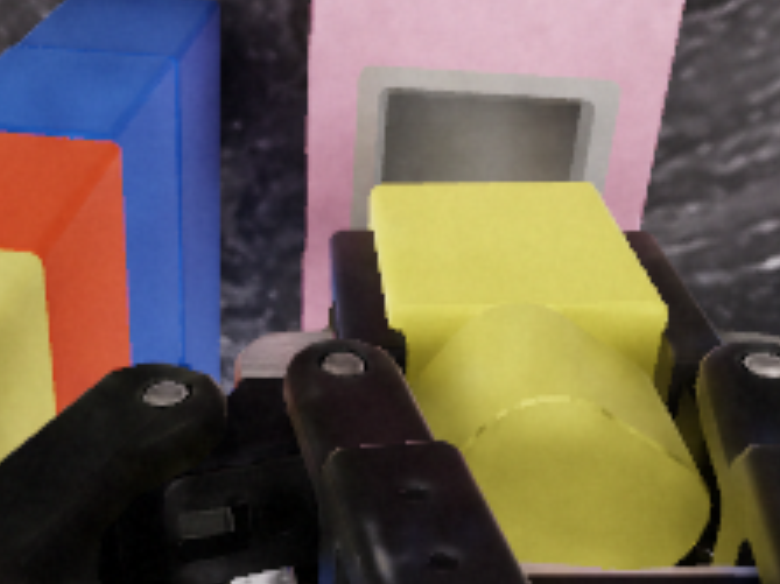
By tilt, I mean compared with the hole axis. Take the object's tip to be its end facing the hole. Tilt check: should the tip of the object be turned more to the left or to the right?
right
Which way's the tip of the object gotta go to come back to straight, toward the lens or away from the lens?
Toward
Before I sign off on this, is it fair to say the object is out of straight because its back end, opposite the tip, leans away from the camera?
No
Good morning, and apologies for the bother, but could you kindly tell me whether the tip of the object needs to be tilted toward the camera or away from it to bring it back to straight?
Toward
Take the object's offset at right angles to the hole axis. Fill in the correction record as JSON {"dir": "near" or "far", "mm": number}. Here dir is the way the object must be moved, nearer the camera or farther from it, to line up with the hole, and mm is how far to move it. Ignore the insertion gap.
{"dir": "far", "mm": 1.9}
